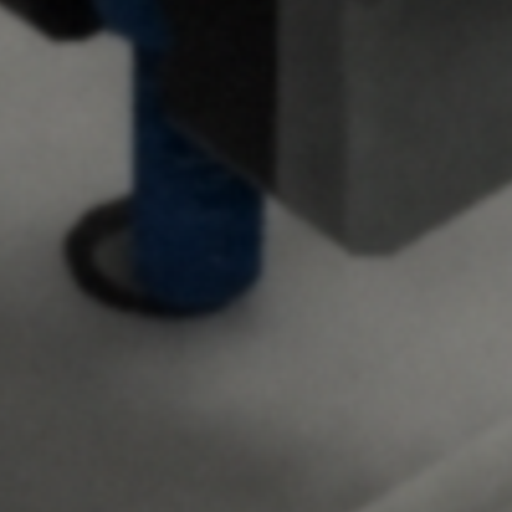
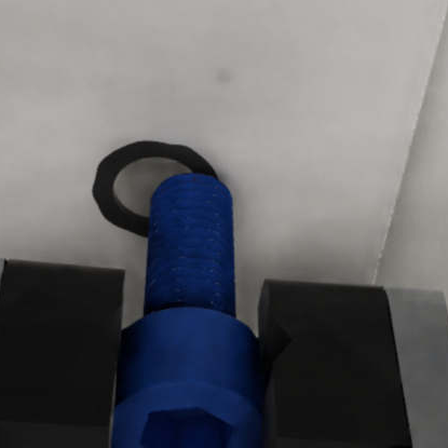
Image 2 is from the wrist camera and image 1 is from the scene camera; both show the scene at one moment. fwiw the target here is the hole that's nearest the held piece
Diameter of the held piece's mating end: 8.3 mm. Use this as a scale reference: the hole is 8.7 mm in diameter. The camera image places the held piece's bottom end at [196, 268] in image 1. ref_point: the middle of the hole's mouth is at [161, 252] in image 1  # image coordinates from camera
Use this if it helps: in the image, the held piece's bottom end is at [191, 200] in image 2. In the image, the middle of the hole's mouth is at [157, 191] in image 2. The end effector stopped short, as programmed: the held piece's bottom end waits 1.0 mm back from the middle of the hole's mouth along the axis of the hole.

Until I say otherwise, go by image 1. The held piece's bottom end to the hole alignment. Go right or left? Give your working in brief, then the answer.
Leading end at [196, 268], hole at [161, 252]
Gap along the axis ≈ 1.0 mm
Pushed straight in, it lands at [196, 280]
Its miss has a component of 35.7 px right
Scale that way ≈ 15.59 px/mm
Offset = 35.7 / 15.59 = 2.3 mm
So: Left

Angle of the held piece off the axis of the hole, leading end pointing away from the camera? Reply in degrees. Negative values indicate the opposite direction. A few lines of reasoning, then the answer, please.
If it were straight, the held piece would be seen about 50° from end-on
It's seen about 50° from end-on
Its tail end leans 50 - 50 = 0°
So: 0

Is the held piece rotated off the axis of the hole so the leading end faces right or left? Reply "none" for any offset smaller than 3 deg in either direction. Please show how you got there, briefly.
Leading end at [196, 268]
10 mm back along its center line: [200, 142]
If it were straight, that would be at [200, 142]
The difference has a component of 0.2 px left
At about 16.52 px/mm, that's 0.2 / 16.52 = 0.0 mm
Its tail end leans asin(0.0 / 10) = 0° that way
So: none

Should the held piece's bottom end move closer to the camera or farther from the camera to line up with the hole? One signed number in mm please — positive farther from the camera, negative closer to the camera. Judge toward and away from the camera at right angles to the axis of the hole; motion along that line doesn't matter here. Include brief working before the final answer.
Image 1: leading end at [196, 268], hole at [161, 252]
Image 2: leading end at [191, 200], hole at [157, 191]
Let g be the gap along the axis, d the offset away from image 1's camera, and s the offset to the right in image 1
s ≈ 2.3 mm
In image 1 it looks -0.9 mm out along the axis: 0.77 g + 0.64 d - 0.01 s = -0.9
In image 2 it looks 0.7 mm out along the axis: 0.64 g - 0.52 d - 0.57 s = 0.7
Solving: g = 1.0 mm, d = -2.6 mm
So: +2.6
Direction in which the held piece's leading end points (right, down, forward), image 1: [0.07, 0.81, 0.58]
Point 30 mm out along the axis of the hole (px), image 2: [141, 440]
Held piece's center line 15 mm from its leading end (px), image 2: [188, 311]
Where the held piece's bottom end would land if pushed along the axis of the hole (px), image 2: [191, 194]
